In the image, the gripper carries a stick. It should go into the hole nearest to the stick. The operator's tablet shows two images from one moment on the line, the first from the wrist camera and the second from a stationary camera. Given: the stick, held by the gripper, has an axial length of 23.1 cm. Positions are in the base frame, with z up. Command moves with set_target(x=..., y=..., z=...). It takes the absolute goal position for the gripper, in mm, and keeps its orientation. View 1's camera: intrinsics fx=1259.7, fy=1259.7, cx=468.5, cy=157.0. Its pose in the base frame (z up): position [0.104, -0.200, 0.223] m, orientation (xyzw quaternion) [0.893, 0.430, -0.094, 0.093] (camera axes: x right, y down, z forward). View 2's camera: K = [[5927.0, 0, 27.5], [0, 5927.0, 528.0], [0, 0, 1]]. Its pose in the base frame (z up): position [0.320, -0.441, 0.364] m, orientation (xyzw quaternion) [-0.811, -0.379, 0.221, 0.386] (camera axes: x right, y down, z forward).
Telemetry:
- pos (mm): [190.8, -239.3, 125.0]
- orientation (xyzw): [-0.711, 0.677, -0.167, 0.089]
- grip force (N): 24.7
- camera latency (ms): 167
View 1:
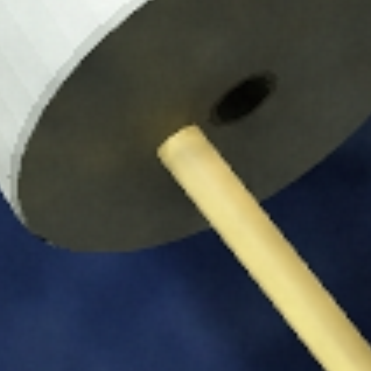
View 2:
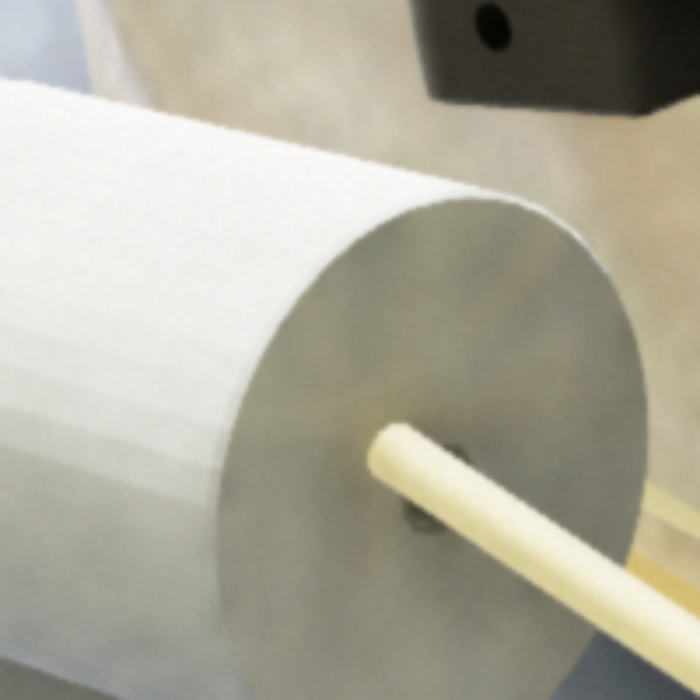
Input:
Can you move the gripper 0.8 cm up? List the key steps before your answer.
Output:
Now at [190.8, -239.3, 125.0]
Move by [0.0, 0.0, 8.0]
x: 190.8 + 0.0 = 190.8
y: -239.3 + 0.0 = -239.3
z: 125.0 + 8.0 = 133.0
Answer: set_target(x=190.8, y=-239.3, z=133.0)
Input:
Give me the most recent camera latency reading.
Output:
167 ms
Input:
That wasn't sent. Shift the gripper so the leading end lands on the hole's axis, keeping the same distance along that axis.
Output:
set_target(x=191.8, y=-234.8, z=119.6)
